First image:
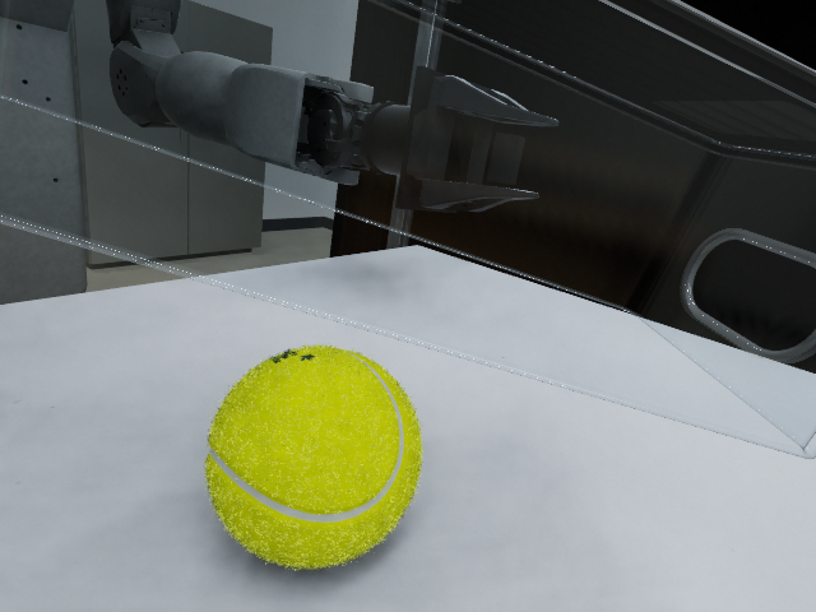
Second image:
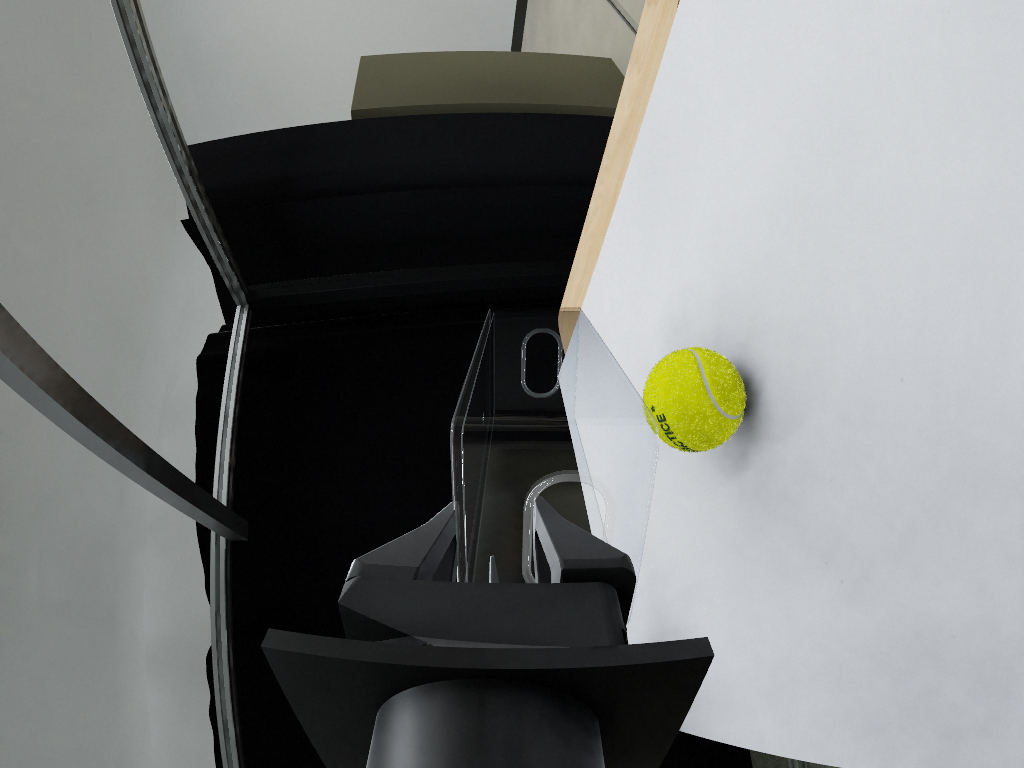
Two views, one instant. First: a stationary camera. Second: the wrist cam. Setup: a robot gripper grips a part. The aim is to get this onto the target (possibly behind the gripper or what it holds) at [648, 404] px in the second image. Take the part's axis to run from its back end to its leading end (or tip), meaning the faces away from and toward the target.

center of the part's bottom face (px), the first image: (356, 256)
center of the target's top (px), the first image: (326, 359)
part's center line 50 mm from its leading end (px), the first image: (417, 79)
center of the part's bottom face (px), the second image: (599, 420)
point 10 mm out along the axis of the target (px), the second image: (633, 406)
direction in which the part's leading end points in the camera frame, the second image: [1.00, 0.02, -0.01]
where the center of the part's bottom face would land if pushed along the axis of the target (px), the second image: (644, 415)
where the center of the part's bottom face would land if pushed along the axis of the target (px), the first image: (345, 348)
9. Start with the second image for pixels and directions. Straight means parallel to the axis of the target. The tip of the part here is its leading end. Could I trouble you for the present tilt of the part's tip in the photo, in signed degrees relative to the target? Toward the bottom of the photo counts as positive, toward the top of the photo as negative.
+7°
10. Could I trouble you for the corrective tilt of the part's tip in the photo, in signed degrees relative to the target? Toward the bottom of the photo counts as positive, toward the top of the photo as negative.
-7°
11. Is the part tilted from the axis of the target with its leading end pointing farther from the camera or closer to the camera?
closer
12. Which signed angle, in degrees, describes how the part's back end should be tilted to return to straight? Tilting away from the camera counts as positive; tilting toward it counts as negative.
-9°
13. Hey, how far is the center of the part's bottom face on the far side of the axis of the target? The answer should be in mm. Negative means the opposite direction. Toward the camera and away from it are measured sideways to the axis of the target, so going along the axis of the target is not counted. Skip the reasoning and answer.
+8.3
